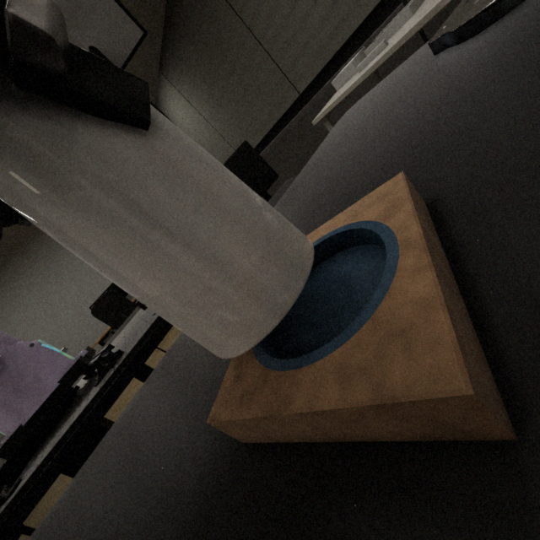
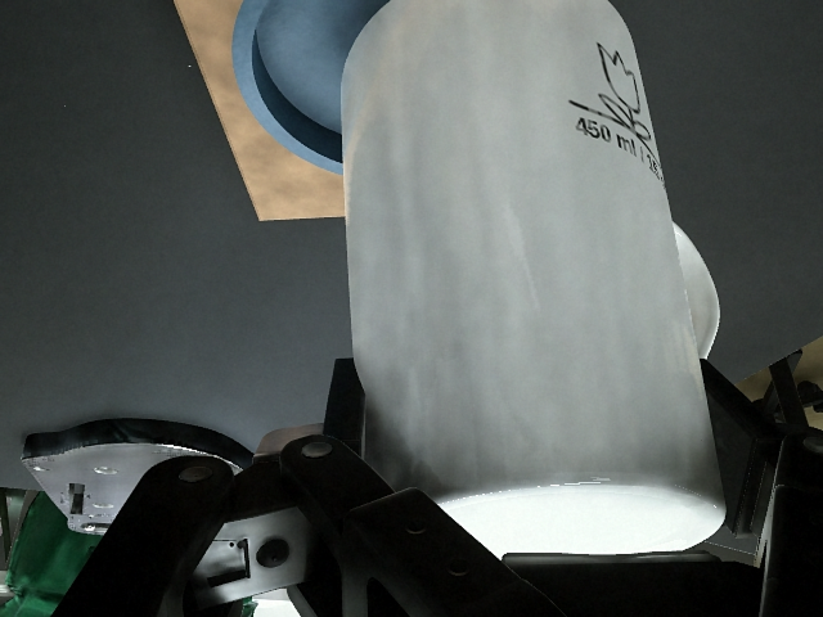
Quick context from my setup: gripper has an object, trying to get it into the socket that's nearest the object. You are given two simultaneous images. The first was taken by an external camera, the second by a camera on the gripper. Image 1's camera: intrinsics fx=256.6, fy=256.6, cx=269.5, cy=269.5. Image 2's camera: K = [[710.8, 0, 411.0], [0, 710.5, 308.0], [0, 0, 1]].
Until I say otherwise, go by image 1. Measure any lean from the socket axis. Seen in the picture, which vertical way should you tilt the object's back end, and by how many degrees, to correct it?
Up, 2°

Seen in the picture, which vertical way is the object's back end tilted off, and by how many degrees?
Down, 2°

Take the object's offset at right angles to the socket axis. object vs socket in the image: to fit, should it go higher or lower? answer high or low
high

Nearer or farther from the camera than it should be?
farther
